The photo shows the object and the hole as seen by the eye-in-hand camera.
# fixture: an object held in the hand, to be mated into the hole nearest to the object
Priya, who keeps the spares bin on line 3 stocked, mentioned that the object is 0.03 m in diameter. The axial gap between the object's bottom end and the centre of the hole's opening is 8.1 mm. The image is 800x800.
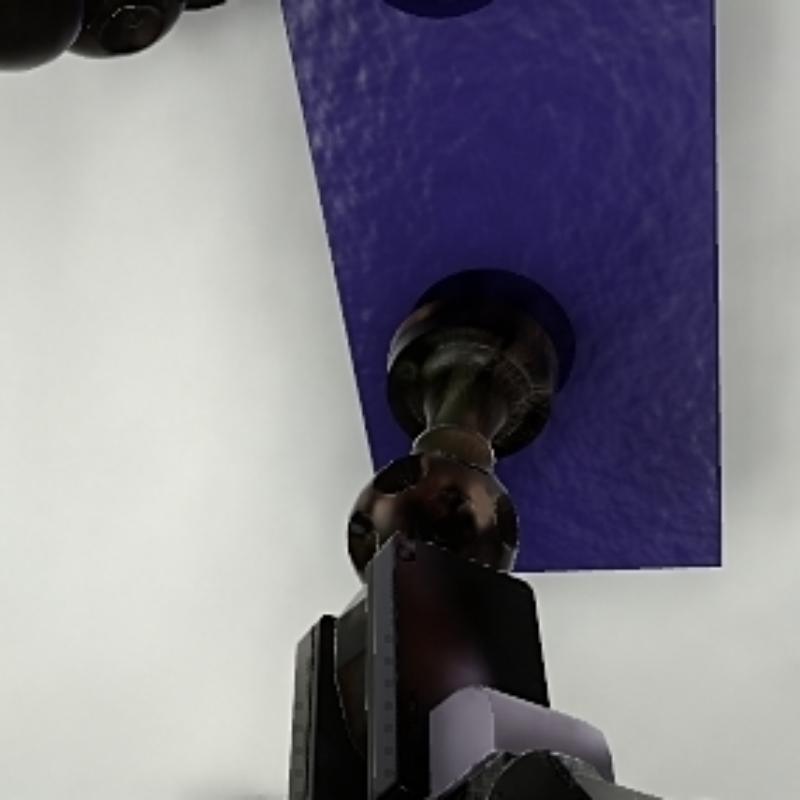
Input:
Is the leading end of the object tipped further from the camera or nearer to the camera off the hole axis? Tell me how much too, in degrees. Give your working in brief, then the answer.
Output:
If it were straight, the object would be seen about 30° from end-on
It's seen about 35° from end-on
Its rear end leans 35 - 30 = 5° further from the camera, so its leading end points nearer to the camera
=> 5° nearer
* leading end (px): (474, 365)
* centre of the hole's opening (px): (489, 347)
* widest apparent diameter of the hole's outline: 171 px
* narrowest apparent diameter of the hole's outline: 150 px
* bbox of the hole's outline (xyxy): [405, 268, 575, 420]
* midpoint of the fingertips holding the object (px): (416, 615)
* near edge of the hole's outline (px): (506, 270)
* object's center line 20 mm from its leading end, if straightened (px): (461, 425)
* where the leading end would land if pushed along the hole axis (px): (479, 344)
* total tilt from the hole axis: 5°
